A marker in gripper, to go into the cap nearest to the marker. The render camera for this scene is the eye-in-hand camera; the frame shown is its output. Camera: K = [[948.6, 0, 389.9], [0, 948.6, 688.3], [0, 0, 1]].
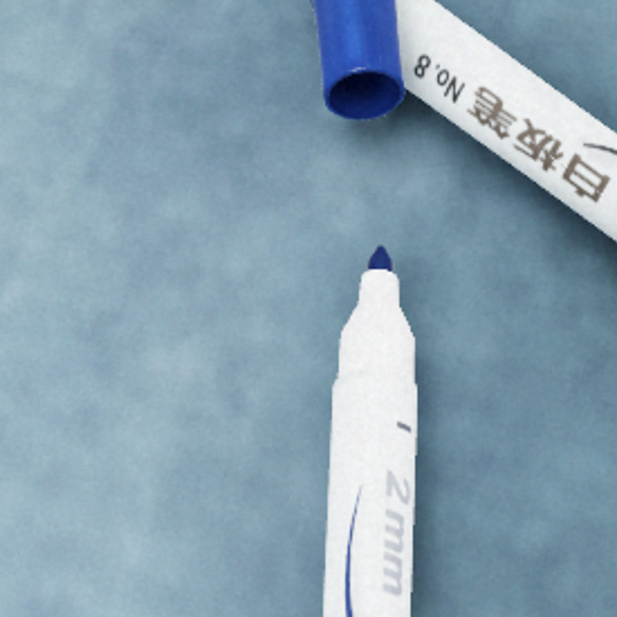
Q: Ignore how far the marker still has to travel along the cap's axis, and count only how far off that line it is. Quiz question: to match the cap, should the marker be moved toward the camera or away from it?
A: Away from it
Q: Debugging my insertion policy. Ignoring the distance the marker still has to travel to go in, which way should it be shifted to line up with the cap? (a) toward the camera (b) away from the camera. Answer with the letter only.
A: b
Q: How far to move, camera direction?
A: 3.1 mm away from the camera.
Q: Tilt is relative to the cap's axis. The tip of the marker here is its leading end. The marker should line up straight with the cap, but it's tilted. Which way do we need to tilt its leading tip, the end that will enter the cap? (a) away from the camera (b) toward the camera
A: b
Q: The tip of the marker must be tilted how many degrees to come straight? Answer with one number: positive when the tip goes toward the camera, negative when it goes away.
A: +8°
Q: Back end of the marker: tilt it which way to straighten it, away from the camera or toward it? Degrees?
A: Away from the camera, 8°
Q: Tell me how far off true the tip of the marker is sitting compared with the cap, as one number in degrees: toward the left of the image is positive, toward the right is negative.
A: -8°
